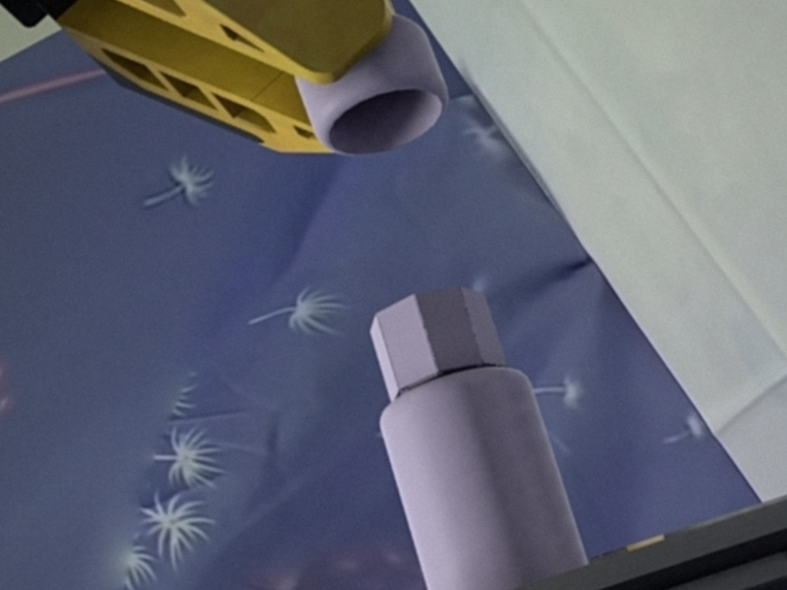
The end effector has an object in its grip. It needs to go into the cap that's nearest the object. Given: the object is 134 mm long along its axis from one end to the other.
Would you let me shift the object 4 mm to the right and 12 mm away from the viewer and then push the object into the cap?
No. Tilt the object's back end 3.3° to the right, pivoting on its leading end. Then make that move, and slide it straight in.
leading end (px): x=427, y=312
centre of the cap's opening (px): x=385, y=122
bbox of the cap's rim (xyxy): [328, 88, 441, 154]
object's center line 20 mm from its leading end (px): x=467, y=444
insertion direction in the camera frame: [-0.36, -0.92, 0.16]
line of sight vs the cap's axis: 63.0°
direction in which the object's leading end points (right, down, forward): [-0.30, -0.93, 0.19]
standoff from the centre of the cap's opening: 35 mm
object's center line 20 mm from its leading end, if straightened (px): x=475, y=442
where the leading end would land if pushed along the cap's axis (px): x=346, y=95
